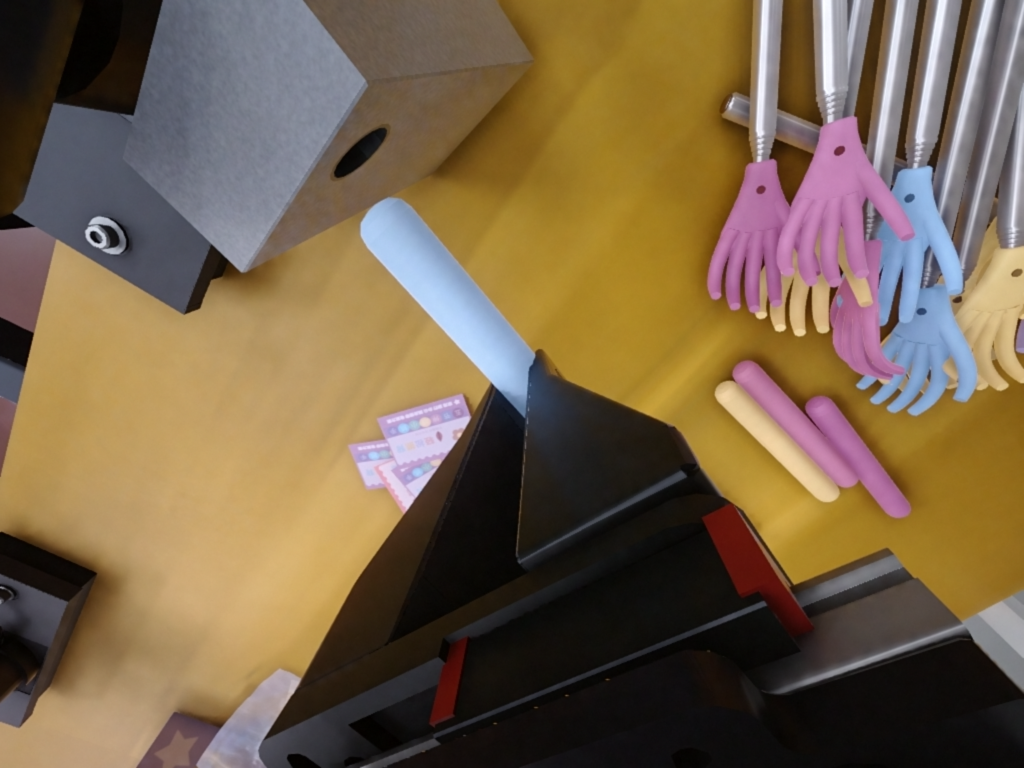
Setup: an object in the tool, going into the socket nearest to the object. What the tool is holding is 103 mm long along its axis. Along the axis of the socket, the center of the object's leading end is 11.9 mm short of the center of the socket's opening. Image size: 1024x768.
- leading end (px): (372, 207)
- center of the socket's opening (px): (360, 153)
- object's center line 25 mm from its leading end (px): (449, 294)
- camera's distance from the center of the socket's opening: 11.9 cm
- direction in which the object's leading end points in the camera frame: [-0.62, -0.69, -0.37]

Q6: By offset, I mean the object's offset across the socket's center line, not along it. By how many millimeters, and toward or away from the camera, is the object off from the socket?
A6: 10.5 mm toward the camera.

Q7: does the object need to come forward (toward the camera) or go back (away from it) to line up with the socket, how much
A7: back, 10.5 mm

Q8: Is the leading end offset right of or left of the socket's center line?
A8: left

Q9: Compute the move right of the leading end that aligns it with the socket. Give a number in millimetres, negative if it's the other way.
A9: 5.9

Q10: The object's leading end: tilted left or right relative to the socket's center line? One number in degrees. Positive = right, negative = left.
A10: 0

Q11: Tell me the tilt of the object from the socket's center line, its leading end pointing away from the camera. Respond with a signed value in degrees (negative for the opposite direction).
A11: -4

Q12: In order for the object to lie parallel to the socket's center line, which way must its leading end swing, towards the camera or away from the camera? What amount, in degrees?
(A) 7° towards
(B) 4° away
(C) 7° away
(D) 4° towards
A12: B
